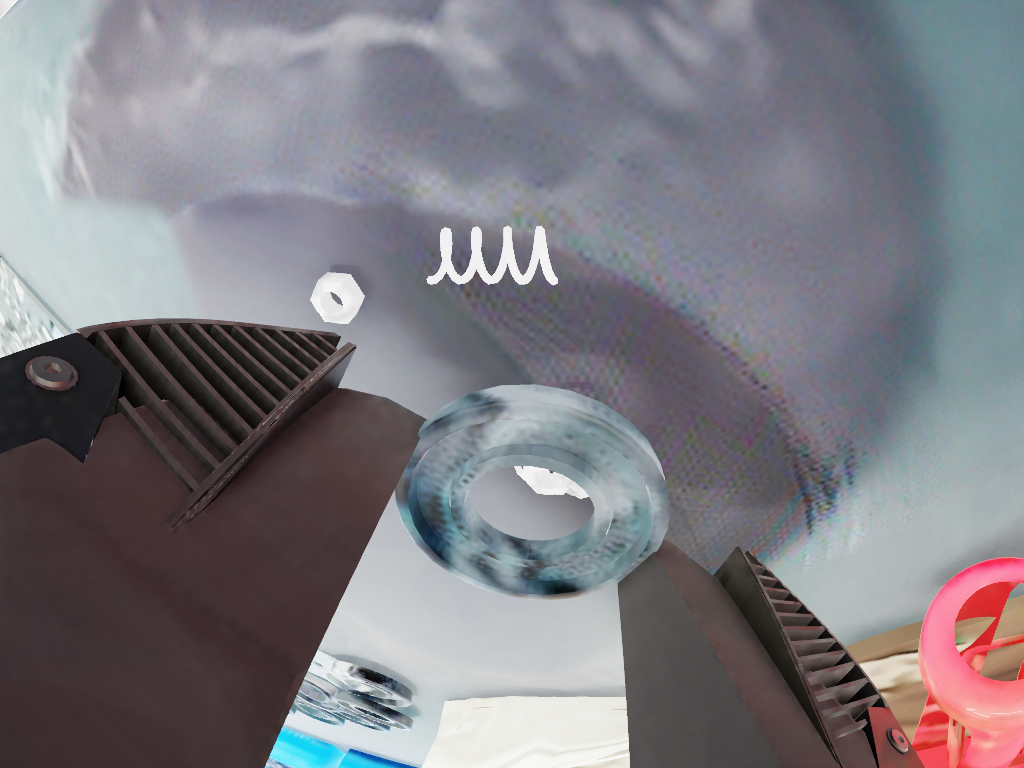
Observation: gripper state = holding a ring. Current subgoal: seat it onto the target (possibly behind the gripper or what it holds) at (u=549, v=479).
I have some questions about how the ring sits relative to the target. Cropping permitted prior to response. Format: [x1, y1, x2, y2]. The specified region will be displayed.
[350, 250, 700, 600]
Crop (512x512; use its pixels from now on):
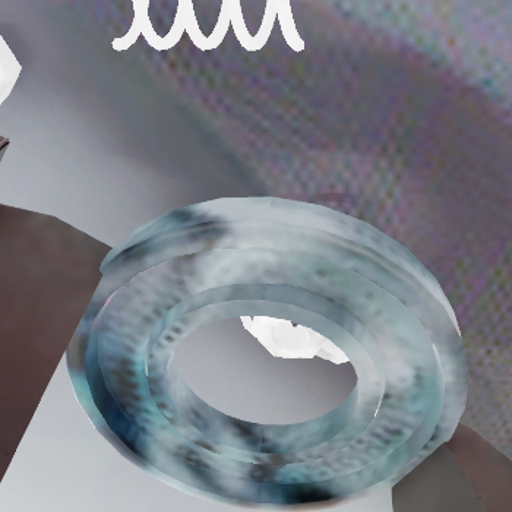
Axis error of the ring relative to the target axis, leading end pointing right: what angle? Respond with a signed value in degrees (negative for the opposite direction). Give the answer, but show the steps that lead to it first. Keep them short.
Leading end at (266, 362)
10 mm back along its center line: (256, 422)
If it were straight, that would be at (251, 425)
The difference has a component of 4.1 px right
At about 8.9 px/mm, that's 4.1 / 8.9 = 0.5 mm
Its back end leans asin(0.5 / 10) = 3° that way, so its leading end points left
=> -3
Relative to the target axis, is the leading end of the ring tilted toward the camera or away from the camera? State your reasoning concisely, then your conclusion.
If it were straight, the ring would be seen about 48° from end-on
It's seen about 44° from end-on
Its back end leans 48 - 44 = 4° toward the camera, so its leading end points away from the camera
=> away
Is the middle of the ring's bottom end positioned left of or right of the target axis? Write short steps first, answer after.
Leading end at (266, 362), target at (291, 336)
Gap along the axis ≈ 5.4 mm
Pushed straight on, it lands at (274, 331)
Its miss has a component of 18.0 px left
Scale that way ≈ 7.86 px/mm
Offset = 18.0 / 7.86 = 2.3 mm
=> left
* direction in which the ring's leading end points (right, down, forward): [0.14, -0.51, 0.85]
